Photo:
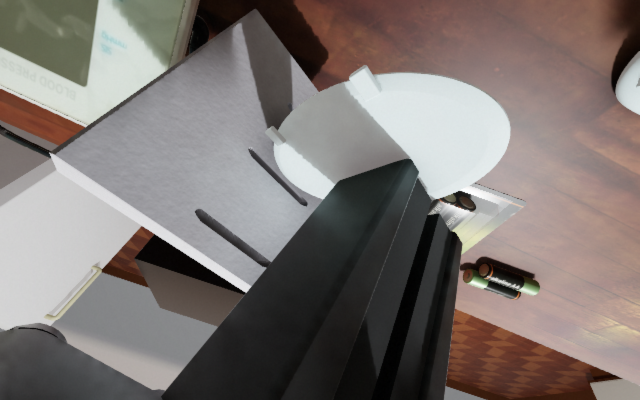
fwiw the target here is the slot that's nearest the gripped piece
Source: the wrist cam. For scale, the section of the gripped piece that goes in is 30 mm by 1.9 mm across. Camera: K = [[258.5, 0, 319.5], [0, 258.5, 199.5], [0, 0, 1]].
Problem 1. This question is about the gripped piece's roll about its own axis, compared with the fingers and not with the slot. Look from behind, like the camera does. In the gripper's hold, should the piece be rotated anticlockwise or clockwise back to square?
It should be rotated clockwise by 5.6 degrees.
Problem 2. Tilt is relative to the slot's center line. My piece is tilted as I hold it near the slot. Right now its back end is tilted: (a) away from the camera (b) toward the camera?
b
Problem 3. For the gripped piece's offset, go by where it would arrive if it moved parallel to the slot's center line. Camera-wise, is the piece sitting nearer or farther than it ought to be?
farther
